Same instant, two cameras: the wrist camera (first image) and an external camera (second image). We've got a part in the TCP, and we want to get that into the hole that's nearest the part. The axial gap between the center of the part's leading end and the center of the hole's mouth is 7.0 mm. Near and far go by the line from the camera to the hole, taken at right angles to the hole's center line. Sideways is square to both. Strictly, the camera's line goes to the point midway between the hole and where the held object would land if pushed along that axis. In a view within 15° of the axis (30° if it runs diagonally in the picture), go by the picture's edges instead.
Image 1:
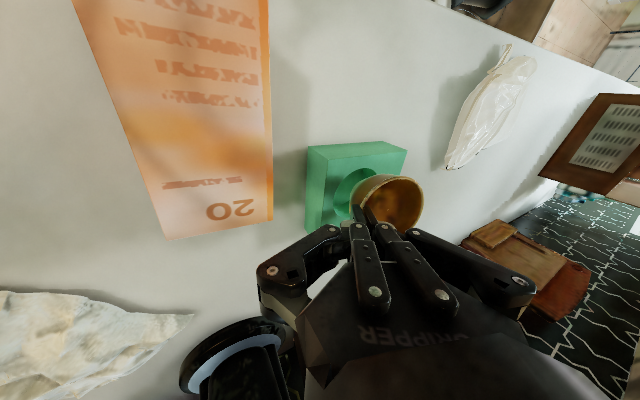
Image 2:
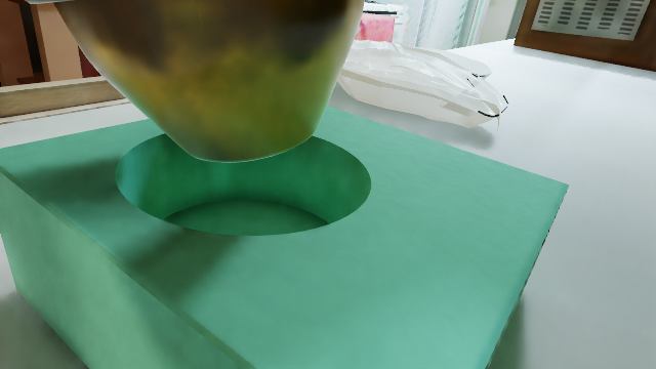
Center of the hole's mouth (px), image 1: (356, 194)
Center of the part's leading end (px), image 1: (363, 194)
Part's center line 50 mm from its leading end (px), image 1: (391, 213)
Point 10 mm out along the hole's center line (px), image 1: (362, 198)
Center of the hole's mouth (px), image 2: (251, 165)
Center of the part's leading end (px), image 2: (252, 135)
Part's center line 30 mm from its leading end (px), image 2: (228, 20)
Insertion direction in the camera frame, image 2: [-0.12, 0.88, 0.45]
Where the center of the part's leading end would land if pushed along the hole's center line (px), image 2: (251, 158)
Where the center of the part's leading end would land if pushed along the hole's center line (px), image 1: (359, 191)

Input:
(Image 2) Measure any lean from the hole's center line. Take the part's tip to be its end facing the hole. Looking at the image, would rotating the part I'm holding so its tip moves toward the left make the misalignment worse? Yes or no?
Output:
No

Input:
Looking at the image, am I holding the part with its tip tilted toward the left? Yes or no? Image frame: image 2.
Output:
No

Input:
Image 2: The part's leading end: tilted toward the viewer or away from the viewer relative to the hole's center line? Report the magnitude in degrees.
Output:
Away, 1 deg

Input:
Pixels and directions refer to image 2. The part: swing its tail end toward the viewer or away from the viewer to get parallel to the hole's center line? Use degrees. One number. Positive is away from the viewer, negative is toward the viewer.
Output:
1

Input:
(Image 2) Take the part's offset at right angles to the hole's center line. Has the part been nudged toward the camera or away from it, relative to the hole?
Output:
Away from it

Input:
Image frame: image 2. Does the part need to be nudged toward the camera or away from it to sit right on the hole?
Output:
Toward it

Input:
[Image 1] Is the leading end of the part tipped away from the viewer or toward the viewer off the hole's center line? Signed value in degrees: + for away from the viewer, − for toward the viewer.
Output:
13

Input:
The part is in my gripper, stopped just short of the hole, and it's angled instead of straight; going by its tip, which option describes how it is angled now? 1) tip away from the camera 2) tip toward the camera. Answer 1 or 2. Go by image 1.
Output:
1
